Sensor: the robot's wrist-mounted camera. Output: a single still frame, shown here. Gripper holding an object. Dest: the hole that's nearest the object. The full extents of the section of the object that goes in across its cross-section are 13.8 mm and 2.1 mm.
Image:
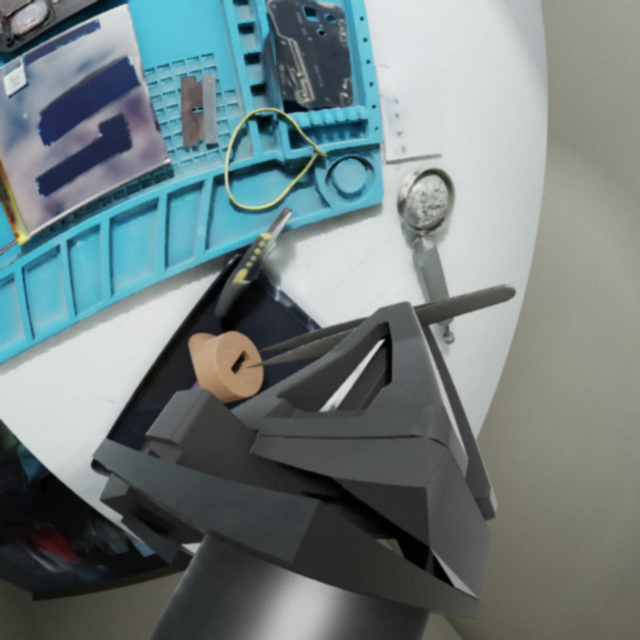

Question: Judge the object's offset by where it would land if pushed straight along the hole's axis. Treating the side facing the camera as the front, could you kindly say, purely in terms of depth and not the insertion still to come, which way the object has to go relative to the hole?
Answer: Toward the back
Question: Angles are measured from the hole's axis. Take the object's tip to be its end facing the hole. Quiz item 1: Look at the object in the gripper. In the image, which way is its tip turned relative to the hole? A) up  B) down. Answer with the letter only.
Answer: A
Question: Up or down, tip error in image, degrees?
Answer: Up 4°
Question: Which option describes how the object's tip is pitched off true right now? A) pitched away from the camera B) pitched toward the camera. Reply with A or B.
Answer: A
